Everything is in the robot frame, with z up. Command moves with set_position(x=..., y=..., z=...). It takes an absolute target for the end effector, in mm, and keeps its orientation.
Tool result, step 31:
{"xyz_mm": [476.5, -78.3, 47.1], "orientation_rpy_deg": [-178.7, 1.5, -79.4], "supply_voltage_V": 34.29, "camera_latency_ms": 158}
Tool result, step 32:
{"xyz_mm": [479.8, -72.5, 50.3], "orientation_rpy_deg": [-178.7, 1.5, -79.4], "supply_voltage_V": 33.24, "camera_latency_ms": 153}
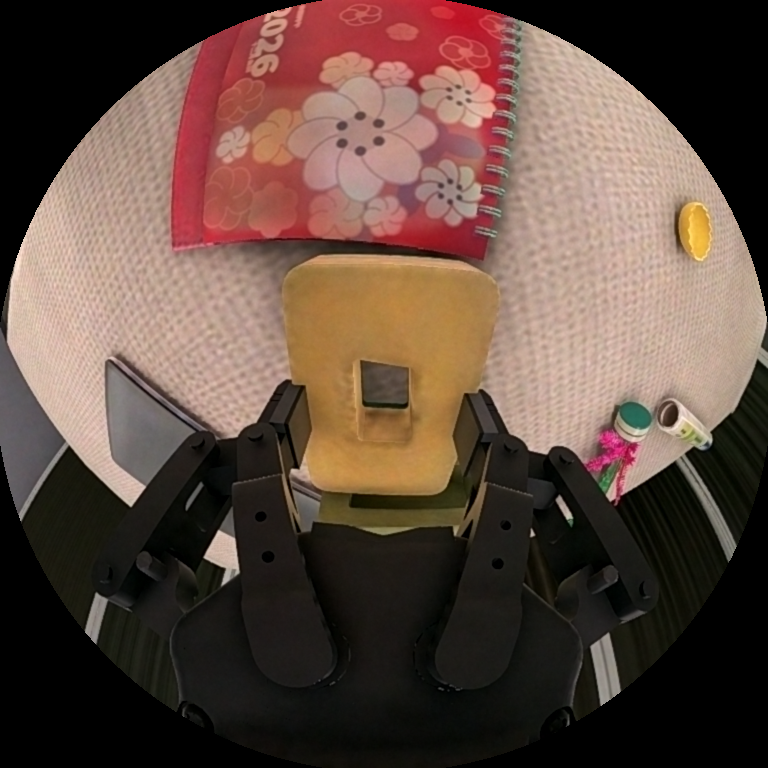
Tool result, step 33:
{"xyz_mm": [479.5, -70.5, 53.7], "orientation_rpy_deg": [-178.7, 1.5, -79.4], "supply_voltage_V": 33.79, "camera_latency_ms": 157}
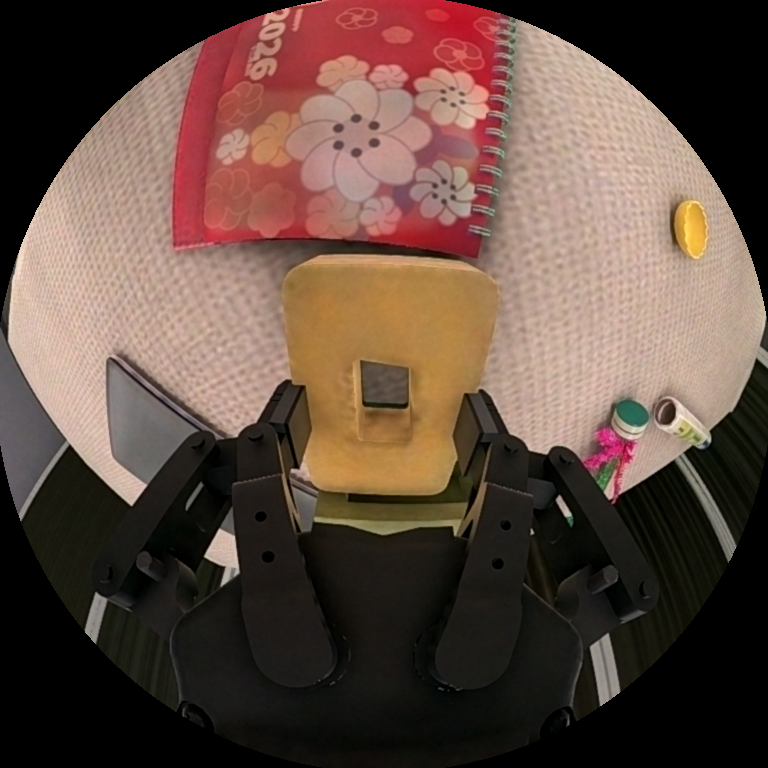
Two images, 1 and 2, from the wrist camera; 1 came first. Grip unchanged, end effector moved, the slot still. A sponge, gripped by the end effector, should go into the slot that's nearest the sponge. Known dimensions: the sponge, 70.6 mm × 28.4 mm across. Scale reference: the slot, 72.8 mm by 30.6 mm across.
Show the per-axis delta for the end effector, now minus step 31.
[3.0, 7.8, 6.6]
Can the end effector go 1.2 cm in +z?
set_position(x=479.5, y=-70.5, z=65.7)
